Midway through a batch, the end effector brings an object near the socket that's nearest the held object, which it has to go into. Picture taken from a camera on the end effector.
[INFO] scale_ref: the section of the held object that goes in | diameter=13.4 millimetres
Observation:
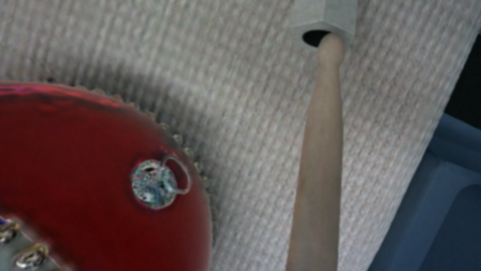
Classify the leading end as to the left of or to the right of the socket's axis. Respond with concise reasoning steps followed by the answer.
Leading end at (333, 35), socket at (321, 39)
Gap along the axis ≈ 0.5 mm
Pushed straight in, it lands at (333, 34)
Its miss has a component of 11.2 px to the right
Scale that way ≈ 1.95 px/mm
Offset = 11.2 / 1.95 = 5.7 mm
Answer: right
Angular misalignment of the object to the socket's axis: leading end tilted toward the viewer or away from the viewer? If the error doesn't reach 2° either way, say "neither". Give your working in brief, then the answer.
If it were straight, the object would be seen about 61° from end-on
It's seen about 47° from end-on
Its back end leans 61 - 47 = 14° toward the viewer, so its leading end points away from the viewer
Answer: away
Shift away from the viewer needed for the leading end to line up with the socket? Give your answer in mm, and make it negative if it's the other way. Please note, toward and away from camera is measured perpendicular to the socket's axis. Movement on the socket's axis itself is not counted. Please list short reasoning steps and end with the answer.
Leading end at (333, 35), socket at (321, 39)
Gap along the axis ≈ 0.5 mm
Pushed straight in, it lands at (333, 34)
Its miss has a component of 6.2 px toward the viewer
Scale that way ≈ 0.96 px/mm
Offset = 6.2 / 0.96 = 6.5 mm
Answer: 6.5
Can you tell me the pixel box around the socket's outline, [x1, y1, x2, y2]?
[303, 30, 339, 48]
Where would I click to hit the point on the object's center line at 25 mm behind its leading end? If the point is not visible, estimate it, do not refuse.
(328, 77)
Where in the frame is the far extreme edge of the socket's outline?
(320, 48)
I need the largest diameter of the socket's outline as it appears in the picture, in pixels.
36
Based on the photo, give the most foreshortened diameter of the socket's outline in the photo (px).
17
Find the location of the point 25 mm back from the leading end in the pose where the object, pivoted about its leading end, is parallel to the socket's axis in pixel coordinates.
(327, 82)
